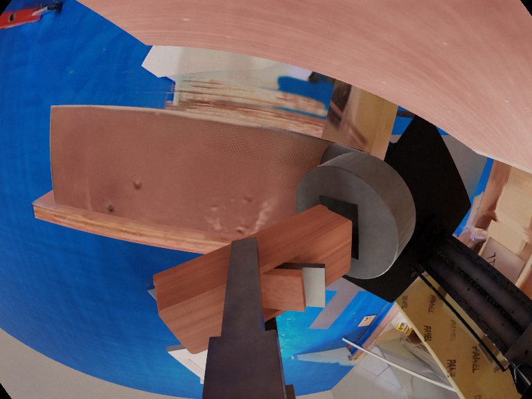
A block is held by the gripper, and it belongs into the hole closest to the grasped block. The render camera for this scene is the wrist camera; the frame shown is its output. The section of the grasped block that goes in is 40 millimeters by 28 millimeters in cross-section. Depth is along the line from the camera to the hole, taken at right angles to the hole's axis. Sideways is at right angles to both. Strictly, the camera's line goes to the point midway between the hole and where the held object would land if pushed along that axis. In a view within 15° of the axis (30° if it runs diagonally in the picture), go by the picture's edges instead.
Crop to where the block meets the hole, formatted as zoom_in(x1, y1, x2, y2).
zoom_in(120, 119, 400, 399)
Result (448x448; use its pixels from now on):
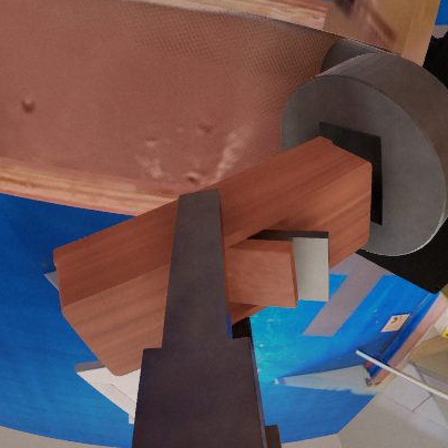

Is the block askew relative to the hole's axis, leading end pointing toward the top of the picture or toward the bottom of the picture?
Down

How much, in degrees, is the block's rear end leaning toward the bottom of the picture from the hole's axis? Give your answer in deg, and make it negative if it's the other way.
-8

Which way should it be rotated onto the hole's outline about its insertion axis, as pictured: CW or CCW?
CCW

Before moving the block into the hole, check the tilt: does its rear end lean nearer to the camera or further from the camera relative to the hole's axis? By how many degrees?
Further, 4 deg

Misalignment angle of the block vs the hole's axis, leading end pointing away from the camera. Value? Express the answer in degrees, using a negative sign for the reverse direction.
-4

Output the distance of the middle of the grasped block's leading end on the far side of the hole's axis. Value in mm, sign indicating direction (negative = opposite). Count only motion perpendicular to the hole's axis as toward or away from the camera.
3.1

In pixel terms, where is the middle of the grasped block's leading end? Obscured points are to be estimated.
[345, 189]

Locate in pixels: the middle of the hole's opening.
[351, 174]

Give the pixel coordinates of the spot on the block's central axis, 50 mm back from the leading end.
[237, 248]

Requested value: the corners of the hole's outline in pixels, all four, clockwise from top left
[318, 121], [380, 136], [382, 225], [328, 202]

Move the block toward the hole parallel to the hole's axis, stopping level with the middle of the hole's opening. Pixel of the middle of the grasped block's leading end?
[352, 183]

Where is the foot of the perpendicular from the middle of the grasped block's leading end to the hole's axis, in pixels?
[344, 180]
